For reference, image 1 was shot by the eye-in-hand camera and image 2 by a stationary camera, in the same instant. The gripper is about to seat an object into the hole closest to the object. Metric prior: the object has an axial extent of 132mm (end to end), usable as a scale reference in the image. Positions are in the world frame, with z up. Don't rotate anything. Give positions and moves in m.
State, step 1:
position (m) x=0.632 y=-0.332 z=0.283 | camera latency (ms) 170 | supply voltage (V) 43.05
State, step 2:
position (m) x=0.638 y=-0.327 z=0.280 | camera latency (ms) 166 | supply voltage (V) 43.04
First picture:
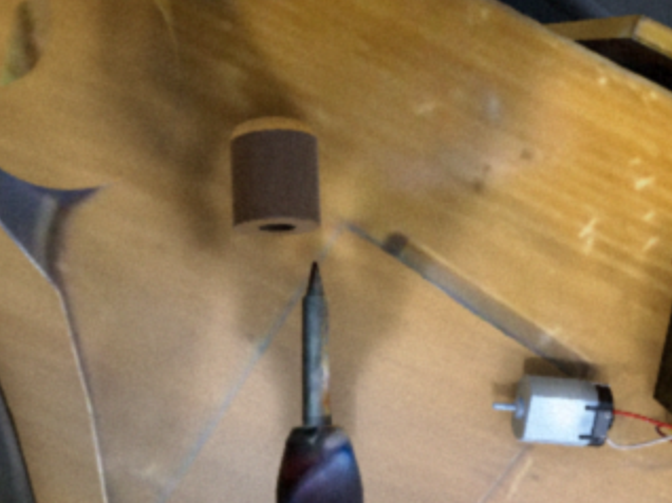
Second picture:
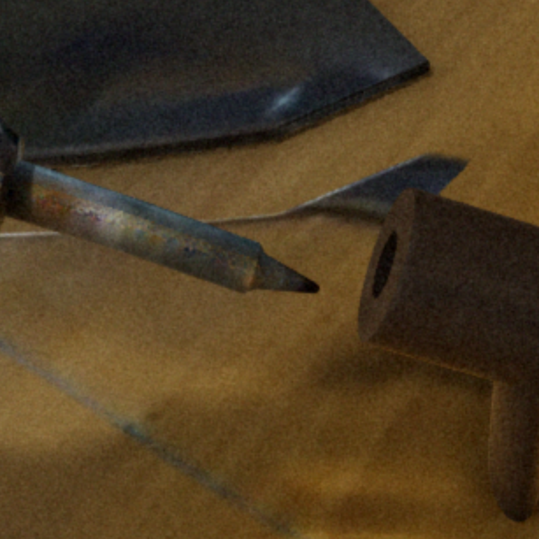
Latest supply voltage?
43.04 V

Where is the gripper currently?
x=0.638 y=-0.327 z=0.280
